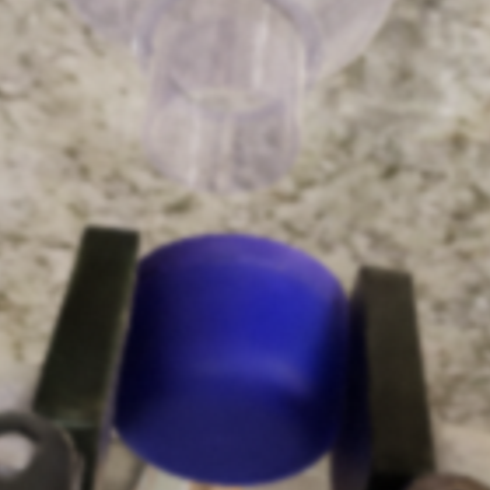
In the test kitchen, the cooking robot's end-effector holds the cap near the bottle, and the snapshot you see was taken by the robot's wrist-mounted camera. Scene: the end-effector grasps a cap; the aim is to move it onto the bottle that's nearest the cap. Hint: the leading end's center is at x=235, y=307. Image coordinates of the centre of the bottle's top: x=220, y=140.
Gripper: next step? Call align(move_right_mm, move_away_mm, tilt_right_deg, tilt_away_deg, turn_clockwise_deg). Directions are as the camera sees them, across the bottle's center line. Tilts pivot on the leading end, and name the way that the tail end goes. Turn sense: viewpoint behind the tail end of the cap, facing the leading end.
align(-4.2, 2.4, 1, 1, 0)
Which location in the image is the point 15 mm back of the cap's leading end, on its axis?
x=225, y=403
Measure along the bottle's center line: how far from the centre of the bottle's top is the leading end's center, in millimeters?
33.6 mm
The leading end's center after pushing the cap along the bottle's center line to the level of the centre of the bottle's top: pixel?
x=248, y=131
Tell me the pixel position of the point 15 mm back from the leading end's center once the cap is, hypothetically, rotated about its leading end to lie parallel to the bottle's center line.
x=227, y=403
